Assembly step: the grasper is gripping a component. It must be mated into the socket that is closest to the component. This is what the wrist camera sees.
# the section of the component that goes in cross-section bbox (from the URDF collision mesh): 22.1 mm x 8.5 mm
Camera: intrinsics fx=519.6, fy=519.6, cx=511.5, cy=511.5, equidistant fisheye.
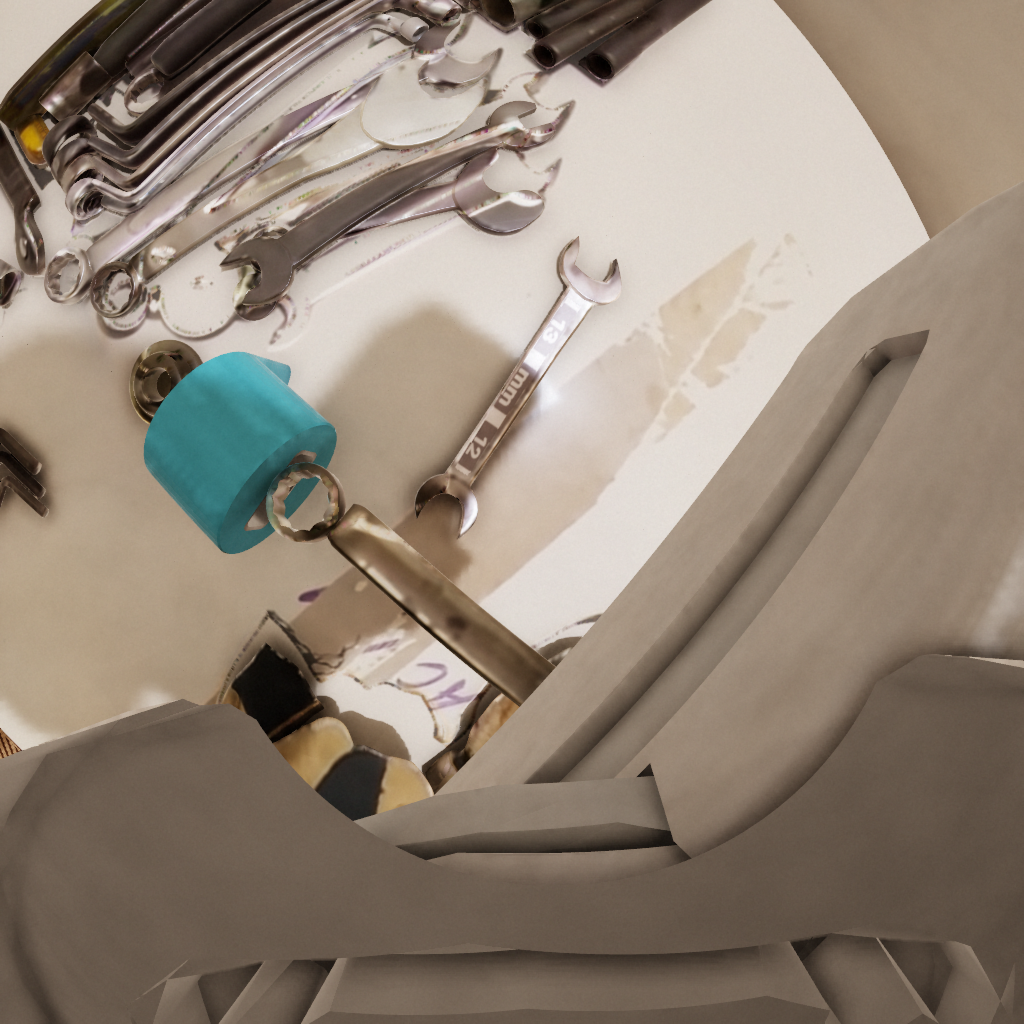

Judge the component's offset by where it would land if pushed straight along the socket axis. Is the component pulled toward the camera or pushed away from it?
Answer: pulled
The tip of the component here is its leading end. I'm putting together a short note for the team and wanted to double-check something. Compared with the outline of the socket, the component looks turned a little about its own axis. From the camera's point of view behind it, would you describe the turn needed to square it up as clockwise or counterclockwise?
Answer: Counterclockwise
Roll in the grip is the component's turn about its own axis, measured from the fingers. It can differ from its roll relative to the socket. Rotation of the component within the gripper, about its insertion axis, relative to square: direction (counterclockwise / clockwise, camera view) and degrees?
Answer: clockwise, 8°
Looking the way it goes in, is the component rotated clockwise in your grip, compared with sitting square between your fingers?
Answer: Yes
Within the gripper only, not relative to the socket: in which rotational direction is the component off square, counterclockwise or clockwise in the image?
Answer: Clockwise
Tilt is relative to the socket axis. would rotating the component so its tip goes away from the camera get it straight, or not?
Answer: no
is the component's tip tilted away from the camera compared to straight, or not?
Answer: yes
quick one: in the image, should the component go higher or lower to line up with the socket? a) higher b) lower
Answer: b
